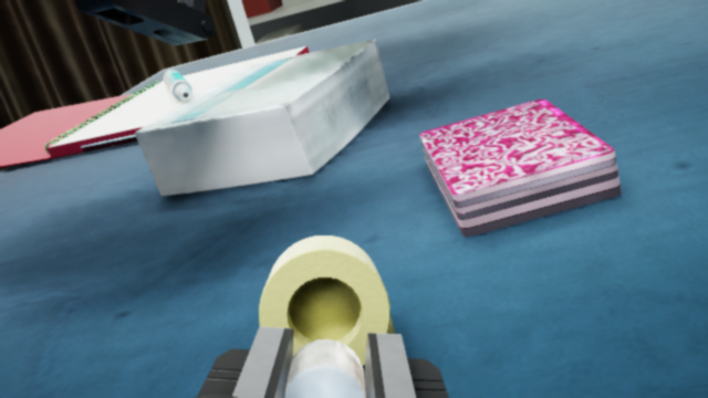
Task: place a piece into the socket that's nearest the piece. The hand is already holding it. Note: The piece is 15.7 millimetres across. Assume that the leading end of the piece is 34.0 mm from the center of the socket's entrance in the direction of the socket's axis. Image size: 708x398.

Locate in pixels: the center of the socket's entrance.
(324, 314)

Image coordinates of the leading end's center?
(325, 375)

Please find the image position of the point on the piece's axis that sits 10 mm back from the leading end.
(324, 393)

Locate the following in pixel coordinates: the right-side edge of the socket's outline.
(362, 314)

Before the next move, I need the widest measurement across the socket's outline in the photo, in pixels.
76

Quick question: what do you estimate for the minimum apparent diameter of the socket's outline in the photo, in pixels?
74

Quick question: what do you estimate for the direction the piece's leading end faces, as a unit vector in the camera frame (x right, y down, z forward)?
[-0.02, -0.11, 0.99]

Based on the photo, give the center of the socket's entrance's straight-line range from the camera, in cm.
19.6 cm

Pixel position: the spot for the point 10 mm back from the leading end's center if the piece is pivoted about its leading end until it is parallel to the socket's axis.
(325, 391)

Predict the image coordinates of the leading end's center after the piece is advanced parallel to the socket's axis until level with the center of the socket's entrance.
(324, 336)

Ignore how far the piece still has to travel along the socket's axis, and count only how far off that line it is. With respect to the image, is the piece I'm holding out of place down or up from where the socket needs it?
down

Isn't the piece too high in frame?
No

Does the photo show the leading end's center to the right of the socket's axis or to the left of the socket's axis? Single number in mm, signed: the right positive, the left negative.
-0.1

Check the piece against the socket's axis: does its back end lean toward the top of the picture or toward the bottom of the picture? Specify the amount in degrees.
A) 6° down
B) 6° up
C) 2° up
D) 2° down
D

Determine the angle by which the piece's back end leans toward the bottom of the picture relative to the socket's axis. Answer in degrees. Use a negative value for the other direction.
+2

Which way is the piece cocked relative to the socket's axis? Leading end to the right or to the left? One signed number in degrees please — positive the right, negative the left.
+1
